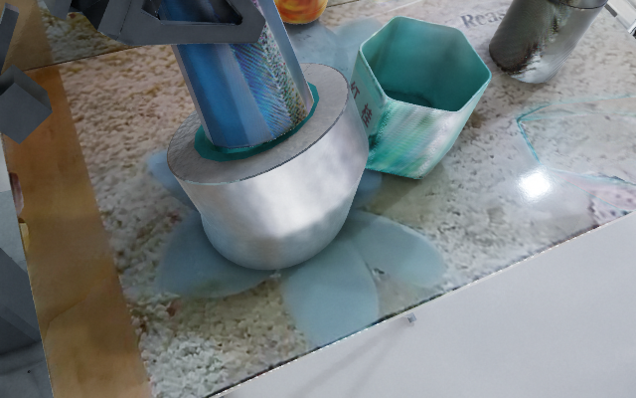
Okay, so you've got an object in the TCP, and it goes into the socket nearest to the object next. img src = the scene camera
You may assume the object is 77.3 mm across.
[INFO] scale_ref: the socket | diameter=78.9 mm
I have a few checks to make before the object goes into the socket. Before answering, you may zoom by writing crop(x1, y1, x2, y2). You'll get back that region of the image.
crop(80, 0, 370, 290)
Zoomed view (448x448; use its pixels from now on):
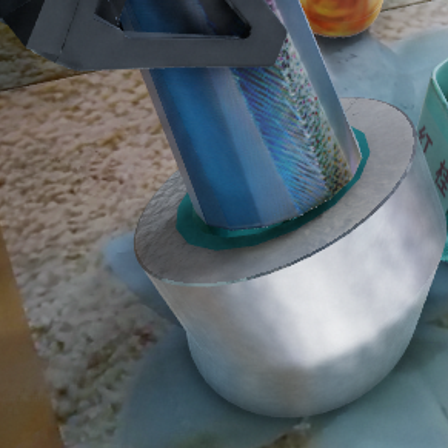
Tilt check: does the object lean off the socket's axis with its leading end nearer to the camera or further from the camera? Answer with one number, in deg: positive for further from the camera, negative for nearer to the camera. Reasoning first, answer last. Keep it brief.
If it were straight, the object would be seen about 62° from end-on
It's seen about 63° from end-on
Its back end leans 63 - 62 = 1° further from the camera, so its leading end points nearer to the camera
Final answer: -1
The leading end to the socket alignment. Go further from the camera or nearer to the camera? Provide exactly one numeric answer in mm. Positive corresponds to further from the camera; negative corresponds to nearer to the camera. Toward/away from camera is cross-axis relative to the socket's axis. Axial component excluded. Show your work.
Leading end at (278, 179), socket at (270, 180)
Gap along the axis ≈ 4.2 mm
Pushed straight in, it lands at (282, 186)
Its miss has a component of 10.5 px nearer to the camera
Scale that way ≈ 1.04 px/mm
Offset = 10.5 / 1.04 = 10.1 mm
Final answer: 10.1
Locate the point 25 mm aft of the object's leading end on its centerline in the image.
(258, 129)
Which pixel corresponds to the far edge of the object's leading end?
(261, 146)
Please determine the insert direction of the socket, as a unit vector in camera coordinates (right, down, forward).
[0.33, 0.71, 0.63]
